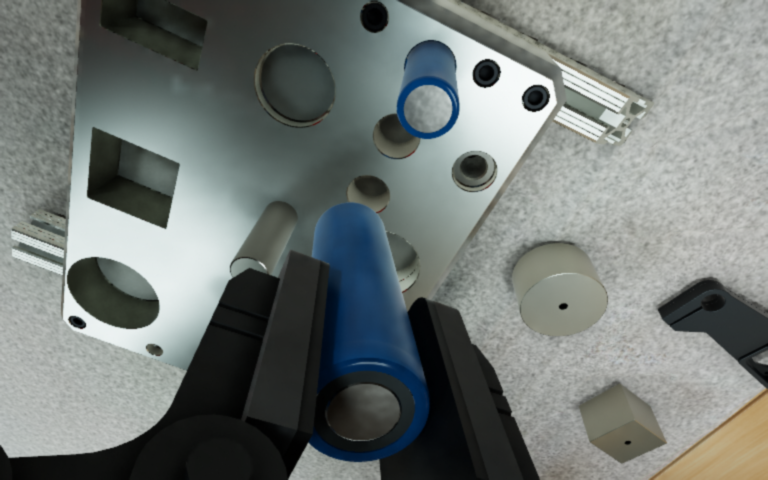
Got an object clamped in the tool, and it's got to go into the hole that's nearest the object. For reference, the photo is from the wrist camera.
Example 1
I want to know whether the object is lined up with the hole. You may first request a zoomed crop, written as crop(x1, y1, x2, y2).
crop(100, 0, 570, 470)
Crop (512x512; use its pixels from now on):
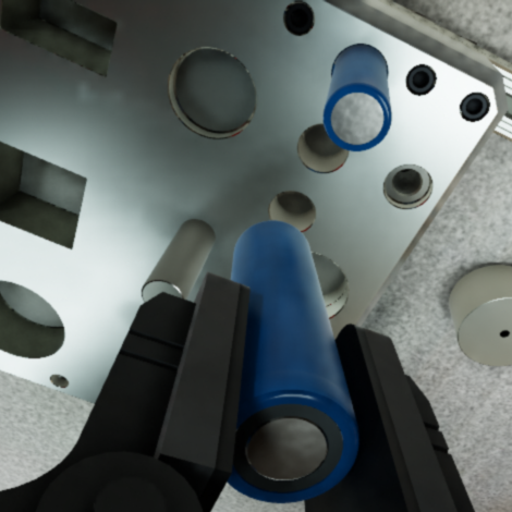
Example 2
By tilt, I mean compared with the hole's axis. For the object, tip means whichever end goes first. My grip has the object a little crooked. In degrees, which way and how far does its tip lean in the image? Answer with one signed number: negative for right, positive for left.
8.1°
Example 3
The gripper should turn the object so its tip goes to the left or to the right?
So the tip goes to the right.
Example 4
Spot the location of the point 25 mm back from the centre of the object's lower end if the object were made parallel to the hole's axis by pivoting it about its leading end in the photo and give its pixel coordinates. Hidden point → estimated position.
(253, 324)
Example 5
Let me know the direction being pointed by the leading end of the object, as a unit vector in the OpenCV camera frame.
[-0.10, -0.38, 0.92]
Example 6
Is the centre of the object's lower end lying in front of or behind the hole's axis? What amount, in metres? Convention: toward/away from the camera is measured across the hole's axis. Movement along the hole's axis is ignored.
0.0025 m in front
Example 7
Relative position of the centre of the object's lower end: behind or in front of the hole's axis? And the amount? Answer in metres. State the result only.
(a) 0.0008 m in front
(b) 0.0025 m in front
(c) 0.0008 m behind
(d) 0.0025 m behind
b
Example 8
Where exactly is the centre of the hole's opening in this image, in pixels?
(323, 149)
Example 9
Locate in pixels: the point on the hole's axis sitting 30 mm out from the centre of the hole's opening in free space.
(316, 182)
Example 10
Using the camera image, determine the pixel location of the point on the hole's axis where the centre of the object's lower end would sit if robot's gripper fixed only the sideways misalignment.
(300, 270)
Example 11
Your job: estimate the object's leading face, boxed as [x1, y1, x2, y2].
[233, 219, 310, 289]
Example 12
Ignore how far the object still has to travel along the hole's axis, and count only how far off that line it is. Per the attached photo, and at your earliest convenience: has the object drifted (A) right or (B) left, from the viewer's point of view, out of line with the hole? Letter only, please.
B
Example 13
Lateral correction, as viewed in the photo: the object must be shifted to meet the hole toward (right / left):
Right
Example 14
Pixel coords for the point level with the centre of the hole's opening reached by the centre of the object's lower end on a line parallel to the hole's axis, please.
(305, 138)
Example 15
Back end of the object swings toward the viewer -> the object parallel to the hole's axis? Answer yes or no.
no
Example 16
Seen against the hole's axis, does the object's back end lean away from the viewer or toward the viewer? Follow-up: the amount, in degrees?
12.8° toward
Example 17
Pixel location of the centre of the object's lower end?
(272, 255)
